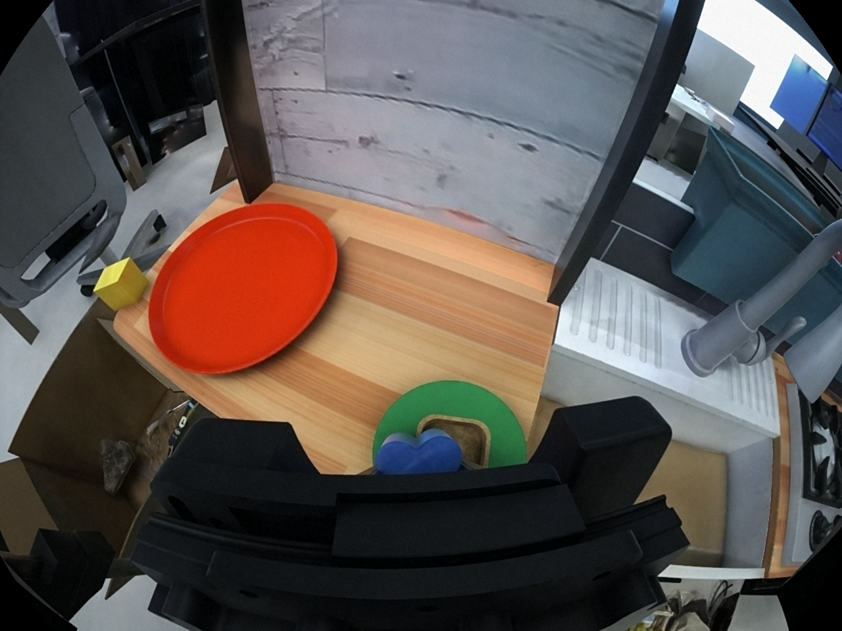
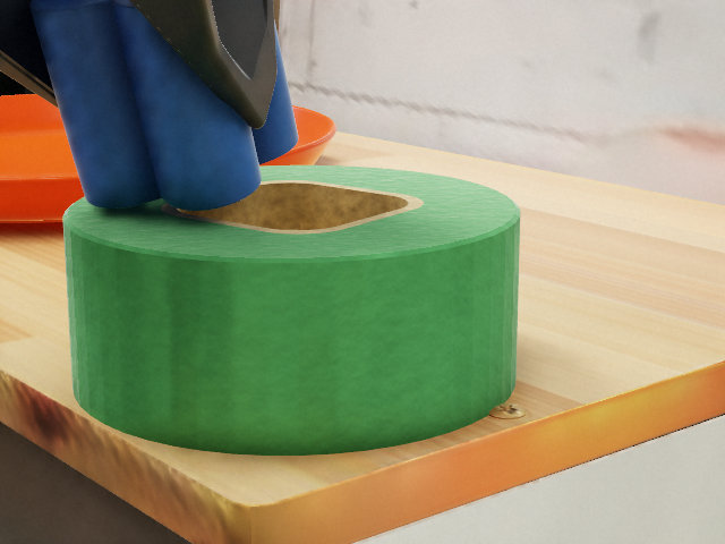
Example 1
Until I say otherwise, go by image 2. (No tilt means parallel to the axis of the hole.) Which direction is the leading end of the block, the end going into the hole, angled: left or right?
right
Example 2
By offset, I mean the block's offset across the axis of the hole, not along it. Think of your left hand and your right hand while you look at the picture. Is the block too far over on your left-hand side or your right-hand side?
It's too far over on the left-hand side.
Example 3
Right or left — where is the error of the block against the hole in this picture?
Left
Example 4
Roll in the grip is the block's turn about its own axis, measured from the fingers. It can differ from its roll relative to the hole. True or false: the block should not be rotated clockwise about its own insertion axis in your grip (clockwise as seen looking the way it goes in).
False
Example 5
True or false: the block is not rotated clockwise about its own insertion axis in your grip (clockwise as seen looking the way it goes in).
True
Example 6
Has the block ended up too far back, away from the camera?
Yes
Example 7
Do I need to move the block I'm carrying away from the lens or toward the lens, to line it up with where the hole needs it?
I need to move it toward the lens.
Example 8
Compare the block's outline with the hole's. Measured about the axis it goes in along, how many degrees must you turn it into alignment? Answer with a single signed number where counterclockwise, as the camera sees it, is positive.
-16 degrees
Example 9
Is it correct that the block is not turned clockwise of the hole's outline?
Yes
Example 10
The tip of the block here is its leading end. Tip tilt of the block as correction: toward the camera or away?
As correction, the tip should be tilted 14° toward the camera.
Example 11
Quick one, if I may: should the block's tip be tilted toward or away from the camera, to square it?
Toward
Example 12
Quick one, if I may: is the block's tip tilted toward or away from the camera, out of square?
Away
